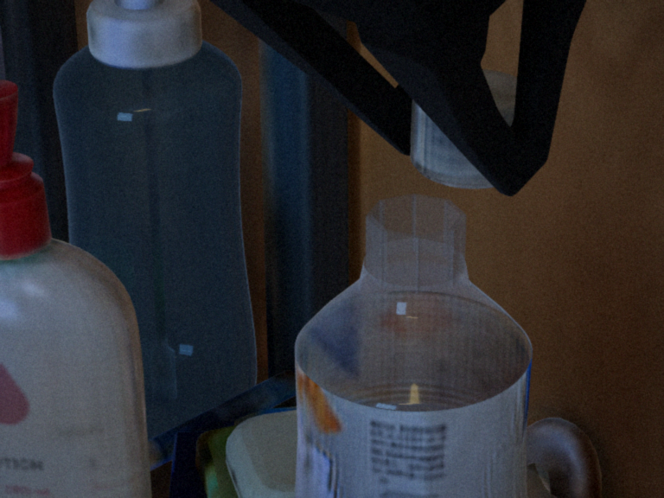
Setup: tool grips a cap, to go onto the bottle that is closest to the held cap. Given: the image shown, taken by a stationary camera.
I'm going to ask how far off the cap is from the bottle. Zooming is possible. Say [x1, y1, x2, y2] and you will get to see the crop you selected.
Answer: [300, 0, 650, 350]
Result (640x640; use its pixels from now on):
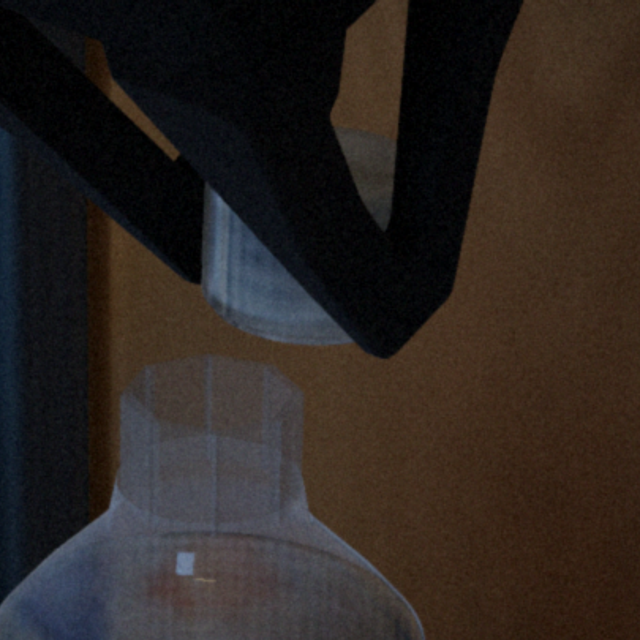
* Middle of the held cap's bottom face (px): [315, 302]
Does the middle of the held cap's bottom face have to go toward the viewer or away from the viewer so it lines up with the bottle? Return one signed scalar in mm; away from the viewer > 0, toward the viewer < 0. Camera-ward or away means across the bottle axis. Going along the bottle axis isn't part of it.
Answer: 3
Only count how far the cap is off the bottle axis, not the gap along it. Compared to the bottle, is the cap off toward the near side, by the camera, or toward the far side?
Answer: Toward the near side, 3 mm.
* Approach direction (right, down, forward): [0.01, 0.89, 0.46]
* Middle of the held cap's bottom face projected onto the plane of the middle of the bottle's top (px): [312, 406]
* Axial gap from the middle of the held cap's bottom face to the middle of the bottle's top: 15 mm
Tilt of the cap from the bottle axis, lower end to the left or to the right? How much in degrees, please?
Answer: 0°
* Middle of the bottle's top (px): [212, 393]
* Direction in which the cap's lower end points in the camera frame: [0.01, 0.88, 0.47]
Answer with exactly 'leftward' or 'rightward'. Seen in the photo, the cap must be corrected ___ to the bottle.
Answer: leftward
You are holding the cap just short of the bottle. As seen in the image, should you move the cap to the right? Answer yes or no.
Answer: No
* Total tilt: 0°
